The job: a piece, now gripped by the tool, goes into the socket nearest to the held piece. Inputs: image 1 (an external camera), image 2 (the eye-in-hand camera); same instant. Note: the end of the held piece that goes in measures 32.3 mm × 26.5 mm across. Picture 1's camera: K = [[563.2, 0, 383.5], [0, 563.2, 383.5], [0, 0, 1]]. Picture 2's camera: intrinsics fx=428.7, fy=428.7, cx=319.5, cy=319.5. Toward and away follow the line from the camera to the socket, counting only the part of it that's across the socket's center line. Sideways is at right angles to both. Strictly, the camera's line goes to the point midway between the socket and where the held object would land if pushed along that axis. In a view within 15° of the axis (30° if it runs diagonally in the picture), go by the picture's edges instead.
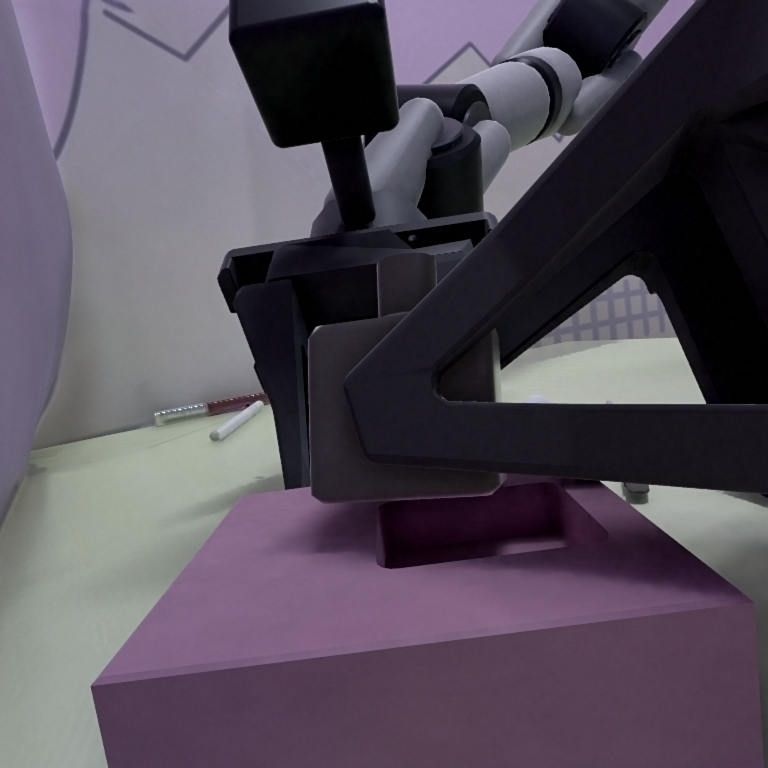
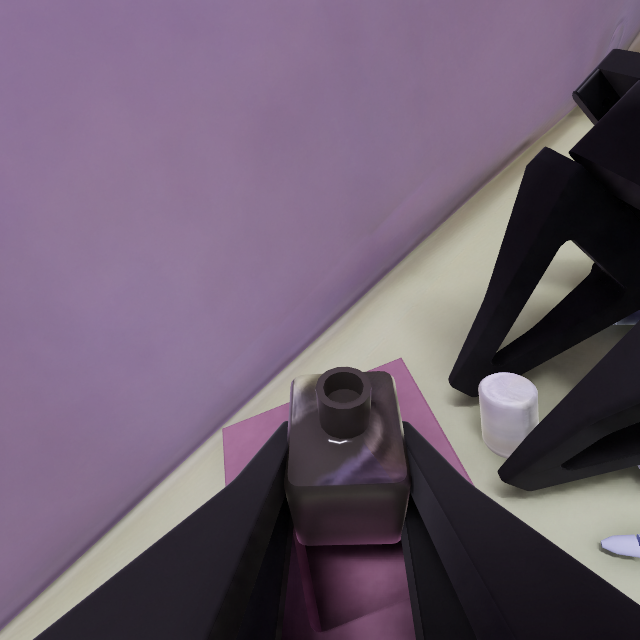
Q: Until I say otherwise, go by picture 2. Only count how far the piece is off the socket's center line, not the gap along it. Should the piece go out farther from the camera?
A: No
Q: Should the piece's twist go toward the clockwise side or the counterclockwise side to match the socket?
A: counterclockwise
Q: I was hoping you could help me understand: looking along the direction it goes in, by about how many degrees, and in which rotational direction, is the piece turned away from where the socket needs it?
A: 13° clockwise
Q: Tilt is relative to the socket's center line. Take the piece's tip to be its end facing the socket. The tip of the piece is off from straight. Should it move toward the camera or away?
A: toward
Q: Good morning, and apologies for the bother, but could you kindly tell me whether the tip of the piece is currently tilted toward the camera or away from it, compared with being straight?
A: Away
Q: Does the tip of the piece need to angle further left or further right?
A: Further right
